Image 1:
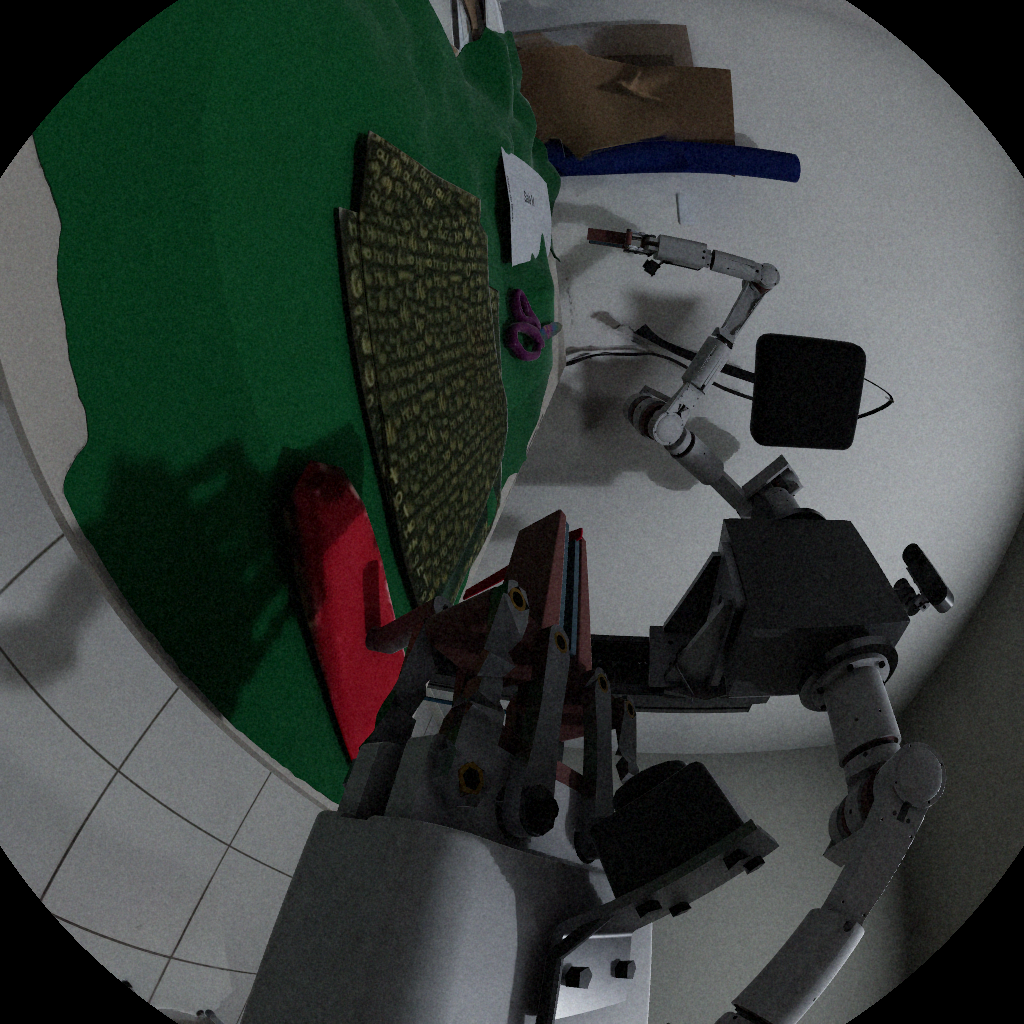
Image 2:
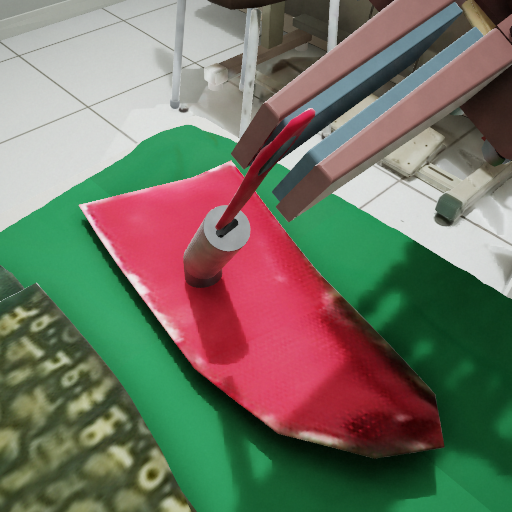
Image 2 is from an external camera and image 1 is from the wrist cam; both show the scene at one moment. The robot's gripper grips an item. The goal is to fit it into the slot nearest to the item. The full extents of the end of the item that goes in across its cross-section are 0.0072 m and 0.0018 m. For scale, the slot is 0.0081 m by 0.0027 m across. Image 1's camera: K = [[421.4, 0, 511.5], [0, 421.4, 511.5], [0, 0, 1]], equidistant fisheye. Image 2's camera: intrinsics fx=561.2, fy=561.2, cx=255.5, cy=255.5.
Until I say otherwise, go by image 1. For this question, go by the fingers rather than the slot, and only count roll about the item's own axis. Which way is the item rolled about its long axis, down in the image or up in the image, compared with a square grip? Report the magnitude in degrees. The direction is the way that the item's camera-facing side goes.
0°
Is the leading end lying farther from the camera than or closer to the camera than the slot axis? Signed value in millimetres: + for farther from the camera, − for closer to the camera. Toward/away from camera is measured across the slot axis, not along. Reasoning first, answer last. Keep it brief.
Image 1: leading end at (464, 595), slot at (444, 610)
Image 2: leading end at (222, 224), slot at (227, 228)
Let g be the gap along the axis, d the offset away from image 1's camera, and s the offset downward in image 1
s ≈ -1.7 mm
In image 1 it looks 10.8 mm out along the axis: 0.82 g + 0.58 d = 10.8
In image 2 it looks 0.0 mm out along the axis: 0.36 g - 0.66 d + 0.66 s = 0.0
Solving: g = 10.4 mm, d = 4.0 mm
=> 4.0
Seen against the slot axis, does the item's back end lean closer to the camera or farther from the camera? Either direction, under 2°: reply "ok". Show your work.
Leading end at (464, 595)
50 mm back along its center line: (556, 543)
If it were straight, that would be at (556, 544)
The difference has a component of 0.3 px farther from the camera
At about 0.74 px/mm, that's 0.3 / 0.74 = 0.4 mm
Its back end leans asin(0.4 / 50) = 0° that way
=> ok
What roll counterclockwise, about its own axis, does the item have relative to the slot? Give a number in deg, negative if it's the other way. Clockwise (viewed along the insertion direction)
0
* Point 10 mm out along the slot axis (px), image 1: (460, 601)
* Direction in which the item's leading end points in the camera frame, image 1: [-0.79, 0.50, 0.34]
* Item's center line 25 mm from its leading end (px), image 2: (244, 194)
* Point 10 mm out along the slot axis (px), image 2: (234, 218)
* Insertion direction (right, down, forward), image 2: [-0.26, 0.24, 0.94]
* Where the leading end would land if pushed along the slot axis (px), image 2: (215, 234)
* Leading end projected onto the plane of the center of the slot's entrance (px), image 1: (447, 604)
